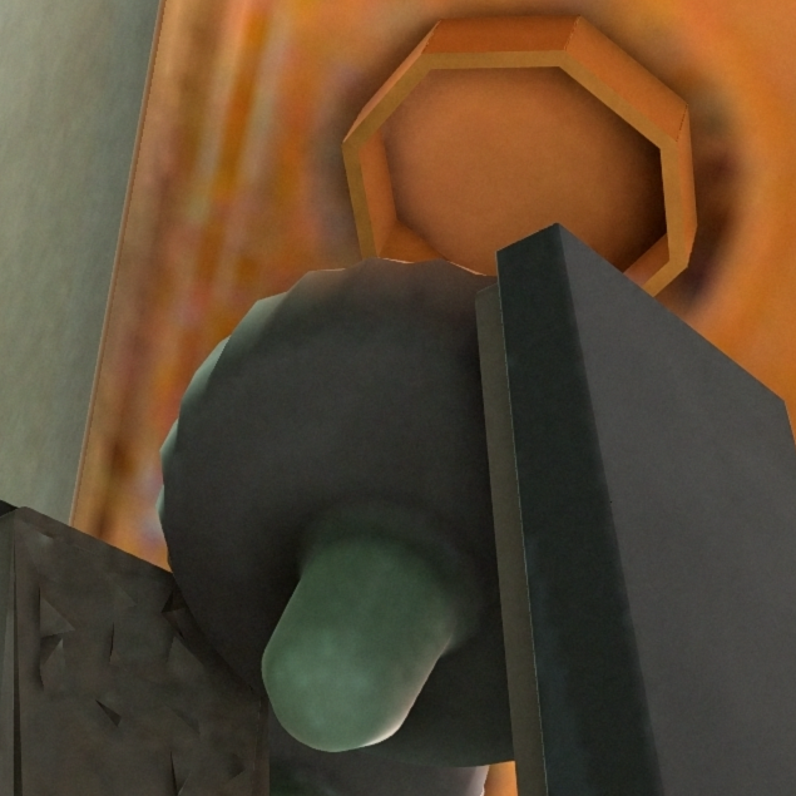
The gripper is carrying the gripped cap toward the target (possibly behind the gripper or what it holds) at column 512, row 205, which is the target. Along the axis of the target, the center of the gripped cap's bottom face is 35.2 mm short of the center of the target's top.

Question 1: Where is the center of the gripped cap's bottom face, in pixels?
(440, 483)
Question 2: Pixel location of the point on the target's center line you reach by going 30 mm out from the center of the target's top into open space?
(425, 418)
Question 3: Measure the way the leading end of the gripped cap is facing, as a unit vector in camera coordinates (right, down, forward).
[0.30, -0.45, 0.84]
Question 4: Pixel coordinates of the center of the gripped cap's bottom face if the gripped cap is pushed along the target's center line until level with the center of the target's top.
(540, 222)
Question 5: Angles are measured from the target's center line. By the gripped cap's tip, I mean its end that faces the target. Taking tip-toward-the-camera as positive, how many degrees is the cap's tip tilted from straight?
-4 degrees
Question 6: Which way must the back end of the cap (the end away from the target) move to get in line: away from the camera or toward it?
Away from the camera
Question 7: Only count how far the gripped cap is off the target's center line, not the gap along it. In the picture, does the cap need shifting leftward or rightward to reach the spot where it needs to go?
It needs shifting leftward.
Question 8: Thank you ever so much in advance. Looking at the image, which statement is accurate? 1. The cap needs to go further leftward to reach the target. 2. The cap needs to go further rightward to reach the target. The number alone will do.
1
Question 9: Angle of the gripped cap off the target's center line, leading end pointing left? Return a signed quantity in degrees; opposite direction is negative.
-4
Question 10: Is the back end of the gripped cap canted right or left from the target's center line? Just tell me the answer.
Left
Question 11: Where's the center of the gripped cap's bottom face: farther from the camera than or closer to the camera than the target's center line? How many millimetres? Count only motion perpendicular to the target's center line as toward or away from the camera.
Farther, 0.6 mm
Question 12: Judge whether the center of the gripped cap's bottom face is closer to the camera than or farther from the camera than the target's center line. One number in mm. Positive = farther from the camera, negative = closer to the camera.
0.6
